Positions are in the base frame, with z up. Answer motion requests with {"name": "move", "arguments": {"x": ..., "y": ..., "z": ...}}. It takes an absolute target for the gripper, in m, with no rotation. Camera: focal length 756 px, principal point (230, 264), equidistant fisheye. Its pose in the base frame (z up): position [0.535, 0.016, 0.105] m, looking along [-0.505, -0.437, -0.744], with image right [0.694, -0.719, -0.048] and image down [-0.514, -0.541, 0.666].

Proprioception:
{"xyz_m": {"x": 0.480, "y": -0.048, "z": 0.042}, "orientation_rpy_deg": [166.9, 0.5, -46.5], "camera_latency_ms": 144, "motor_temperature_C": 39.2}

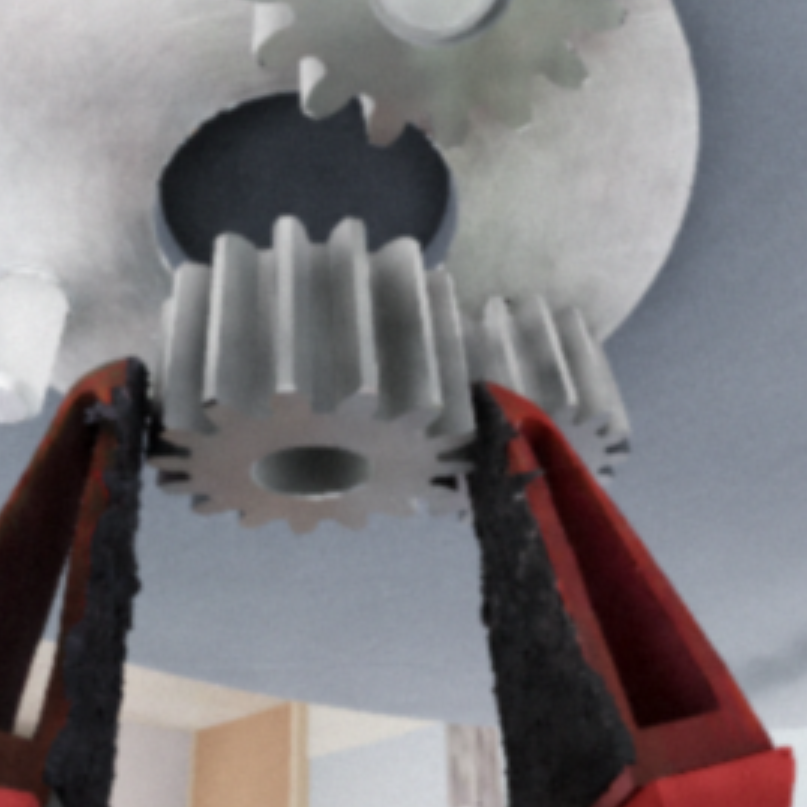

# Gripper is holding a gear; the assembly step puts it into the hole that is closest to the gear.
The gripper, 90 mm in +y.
{"name": "move", "arguments": {"x": 0.480, "y": 0.042, "z": 0.042}}
